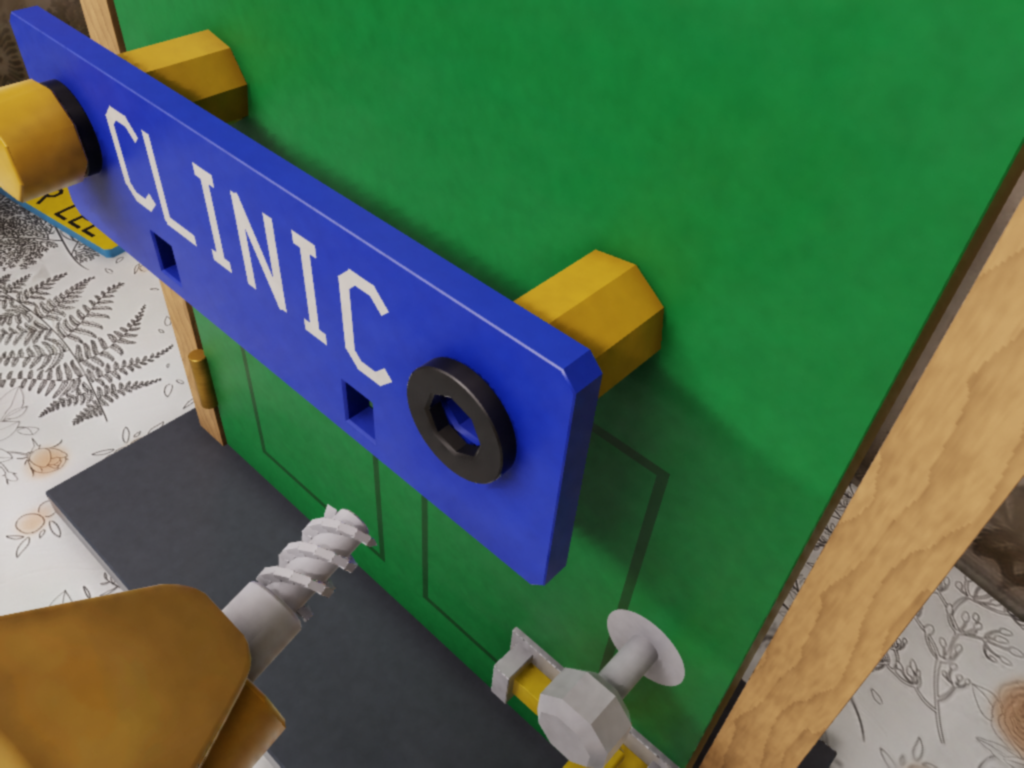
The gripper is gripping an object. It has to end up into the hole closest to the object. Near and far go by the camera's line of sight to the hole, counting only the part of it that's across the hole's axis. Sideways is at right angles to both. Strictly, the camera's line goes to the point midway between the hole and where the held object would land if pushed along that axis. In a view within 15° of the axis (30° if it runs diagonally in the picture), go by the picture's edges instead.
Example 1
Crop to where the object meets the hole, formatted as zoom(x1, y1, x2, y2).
zoom(230, 320, 620, 710)
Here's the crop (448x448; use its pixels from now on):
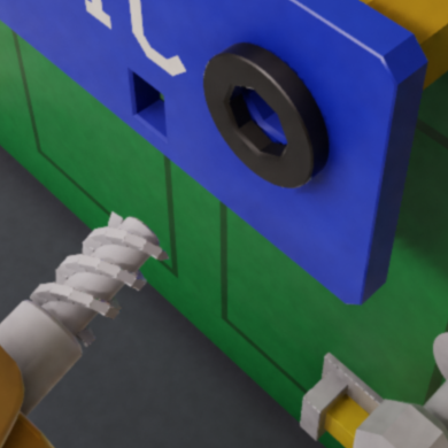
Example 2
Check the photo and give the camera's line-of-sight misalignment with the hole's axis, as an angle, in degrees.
61
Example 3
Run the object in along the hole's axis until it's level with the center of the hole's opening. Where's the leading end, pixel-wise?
(268, 140)
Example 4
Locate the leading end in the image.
(144, 230)
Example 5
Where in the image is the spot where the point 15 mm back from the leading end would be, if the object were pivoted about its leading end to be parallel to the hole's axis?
(54, 296)
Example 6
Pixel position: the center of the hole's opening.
(255, 123)
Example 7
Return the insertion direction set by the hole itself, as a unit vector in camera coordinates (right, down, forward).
[0.68, -0.48, 0.56]
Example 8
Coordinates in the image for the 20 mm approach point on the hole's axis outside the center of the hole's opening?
(153, 195)
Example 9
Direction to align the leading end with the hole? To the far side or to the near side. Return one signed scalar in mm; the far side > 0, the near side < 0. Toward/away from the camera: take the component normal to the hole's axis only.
0.2
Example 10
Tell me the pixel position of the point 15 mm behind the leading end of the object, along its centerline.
(66, 313)
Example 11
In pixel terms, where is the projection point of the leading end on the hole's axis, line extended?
(130, 211)
